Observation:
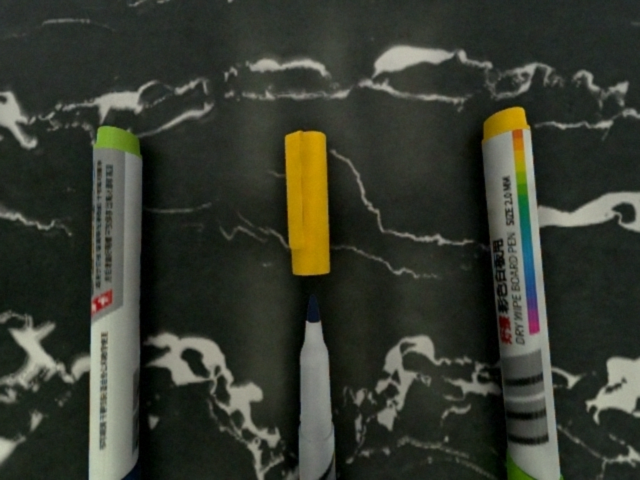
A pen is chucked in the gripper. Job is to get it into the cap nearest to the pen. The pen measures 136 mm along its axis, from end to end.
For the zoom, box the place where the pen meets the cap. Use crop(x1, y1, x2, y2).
crop(210, 250, 370, 410)
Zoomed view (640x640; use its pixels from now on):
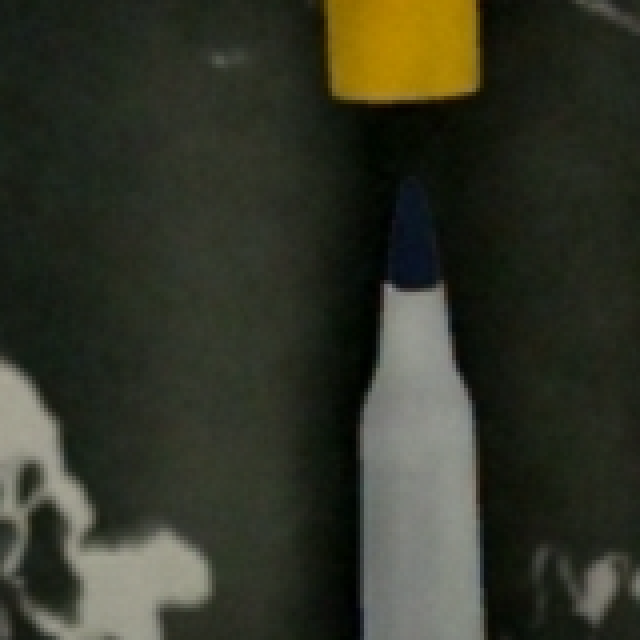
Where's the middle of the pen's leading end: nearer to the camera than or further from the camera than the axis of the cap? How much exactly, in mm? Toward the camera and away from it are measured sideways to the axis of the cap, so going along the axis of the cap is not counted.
Unclear from this view: probably between 7.0 mm nearer and 4.0 mm further. I'd look again from closer, or from another side.
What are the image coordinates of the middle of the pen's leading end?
[411, 179]
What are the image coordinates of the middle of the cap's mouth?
[405, 90]
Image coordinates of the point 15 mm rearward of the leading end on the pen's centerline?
[416, 389]
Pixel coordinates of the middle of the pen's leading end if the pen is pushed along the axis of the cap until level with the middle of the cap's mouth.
[407, 91]
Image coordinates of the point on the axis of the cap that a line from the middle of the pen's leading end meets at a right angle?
[408, 177]
